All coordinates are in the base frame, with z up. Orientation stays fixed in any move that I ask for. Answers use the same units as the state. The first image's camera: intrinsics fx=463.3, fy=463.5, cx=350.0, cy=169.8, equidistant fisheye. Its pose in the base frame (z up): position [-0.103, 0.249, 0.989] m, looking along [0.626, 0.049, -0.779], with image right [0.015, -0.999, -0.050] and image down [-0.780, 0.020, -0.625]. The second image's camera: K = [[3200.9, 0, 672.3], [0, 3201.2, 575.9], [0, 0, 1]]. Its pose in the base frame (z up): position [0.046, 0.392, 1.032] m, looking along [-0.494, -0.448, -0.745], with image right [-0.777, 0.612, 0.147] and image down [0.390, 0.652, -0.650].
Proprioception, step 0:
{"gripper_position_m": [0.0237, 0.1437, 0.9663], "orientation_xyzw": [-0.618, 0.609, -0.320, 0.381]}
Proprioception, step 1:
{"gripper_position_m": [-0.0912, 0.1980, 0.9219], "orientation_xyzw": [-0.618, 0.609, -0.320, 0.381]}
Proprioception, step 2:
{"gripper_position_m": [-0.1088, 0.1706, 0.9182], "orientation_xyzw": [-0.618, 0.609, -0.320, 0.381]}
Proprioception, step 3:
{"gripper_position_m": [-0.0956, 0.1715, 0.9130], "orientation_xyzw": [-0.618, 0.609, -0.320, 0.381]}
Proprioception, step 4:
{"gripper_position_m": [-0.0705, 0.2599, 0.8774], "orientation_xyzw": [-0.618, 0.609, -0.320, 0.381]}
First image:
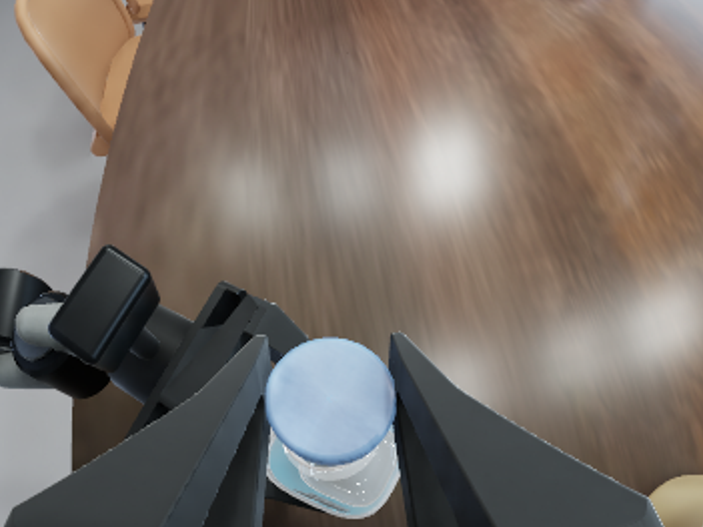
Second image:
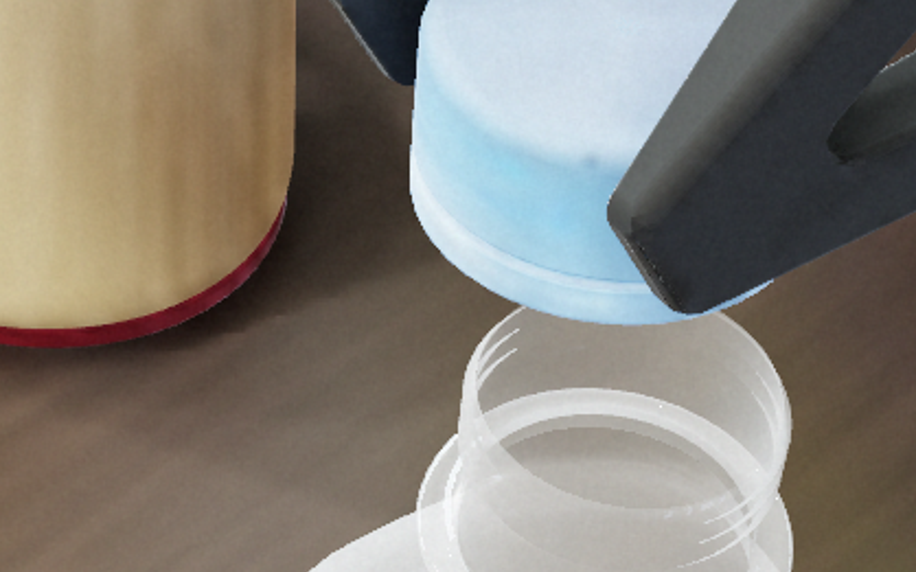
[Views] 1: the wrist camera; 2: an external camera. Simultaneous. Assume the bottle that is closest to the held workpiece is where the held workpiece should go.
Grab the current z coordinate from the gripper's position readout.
0.8774

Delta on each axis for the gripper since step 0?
[-0.0942, 0.1162, -0.0889]

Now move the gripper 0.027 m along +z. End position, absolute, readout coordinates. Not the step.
[-0.0705, 0.2599, 0.9044]

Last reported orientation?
[-0.618, 0.609, -0.320, 0.381]
